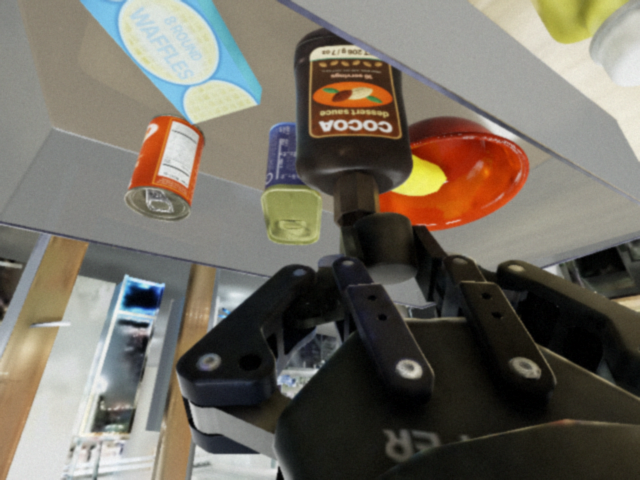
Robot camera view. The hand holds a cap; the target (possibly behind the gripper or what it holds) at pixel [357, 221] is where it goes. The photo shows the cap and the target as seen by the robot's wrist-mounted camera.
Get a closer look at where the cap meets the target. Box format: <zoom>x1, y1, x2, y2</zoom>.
<zoom>290, 130, 440, 280</zoom>
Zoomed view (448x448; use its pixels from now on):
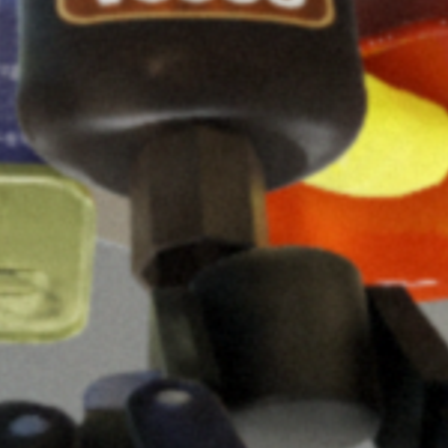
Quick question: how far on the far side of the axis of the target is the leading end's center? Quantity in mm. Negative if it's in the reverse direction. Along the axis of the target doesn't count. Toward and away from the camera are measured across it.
-5.2
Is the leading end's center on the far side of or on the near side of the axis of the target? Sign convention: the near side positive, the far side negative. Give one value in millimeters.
5.2
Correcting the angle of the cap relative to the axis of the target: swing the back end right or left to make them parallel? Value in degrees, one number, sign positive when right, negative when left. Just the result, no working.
-1
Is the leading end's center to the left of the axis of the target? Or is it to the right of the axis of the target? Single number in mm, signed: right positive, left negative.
11.9
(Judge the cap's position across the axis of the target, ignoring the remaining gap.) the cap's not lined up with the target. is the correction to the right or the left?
to the left
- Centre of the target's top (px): (201, 273)
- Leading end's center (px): (271, 291)
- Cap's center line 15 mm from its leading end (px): (280, 370)
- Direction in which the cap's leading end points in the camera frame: [-0.01, -0.89, 0.46]
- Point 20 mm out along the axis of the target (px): (207, 373)
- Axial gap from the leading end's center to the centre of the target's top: 7.8 mm
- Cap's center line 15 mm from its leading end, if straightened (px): (279, 371)
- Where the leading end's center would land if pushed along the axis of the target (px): (268, 252)
